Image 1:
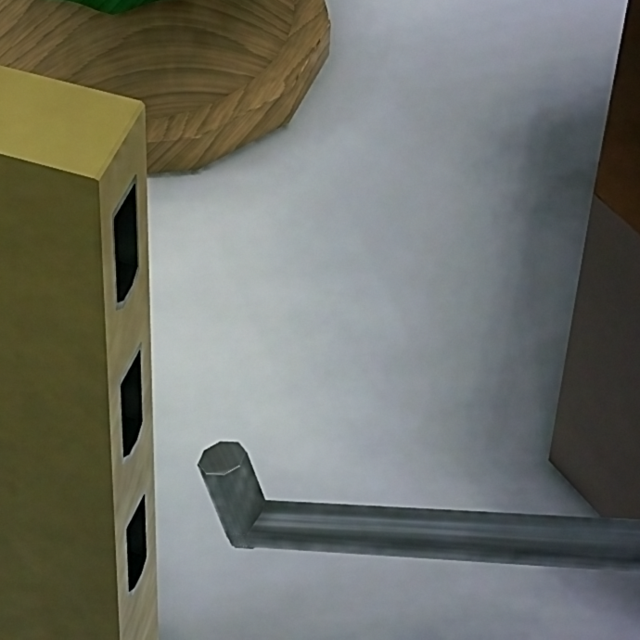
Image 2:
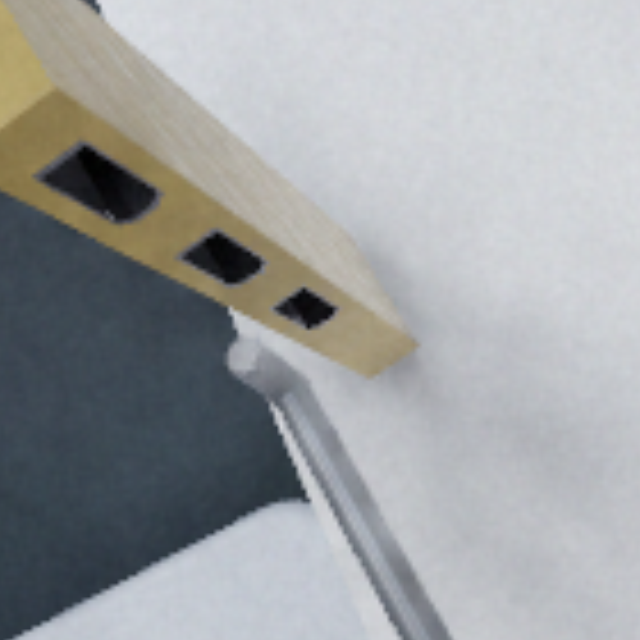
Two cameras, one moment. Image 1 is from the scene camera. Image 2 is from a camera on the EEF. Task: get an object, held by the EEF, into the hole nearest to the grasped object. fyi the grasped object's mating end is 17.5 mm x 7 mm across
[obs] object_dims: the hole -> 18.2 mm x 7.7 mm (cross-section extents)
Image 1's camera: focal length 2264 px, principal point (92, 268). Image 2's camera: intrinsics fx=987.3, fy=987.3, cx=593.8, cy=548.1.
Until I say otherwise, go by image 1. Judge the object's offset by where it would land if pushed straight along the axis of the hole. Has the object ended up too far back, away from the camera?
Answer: Yes
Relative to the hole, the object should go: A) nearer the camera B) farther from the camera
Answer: A
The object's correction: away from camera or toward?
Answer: Toward the camera.
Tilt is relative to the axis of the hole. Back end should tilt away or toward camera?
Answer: away
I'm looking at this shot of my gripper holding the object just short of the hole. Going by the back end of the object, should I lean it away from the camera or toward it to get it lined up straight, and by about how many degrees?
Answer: Away from the camera, 12.5°
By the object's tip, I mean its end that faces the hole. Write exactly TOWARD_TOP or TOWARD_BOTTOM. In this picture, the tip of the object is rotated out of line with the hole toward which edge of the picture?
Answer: TOWARD_BOTTOM
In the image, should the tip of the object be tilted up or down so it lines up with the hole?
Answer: up
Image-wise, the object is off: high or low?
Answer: Low
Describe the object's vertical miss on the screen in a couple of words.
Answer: Too far down
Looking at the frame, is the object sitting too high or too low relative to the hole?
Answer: Too low
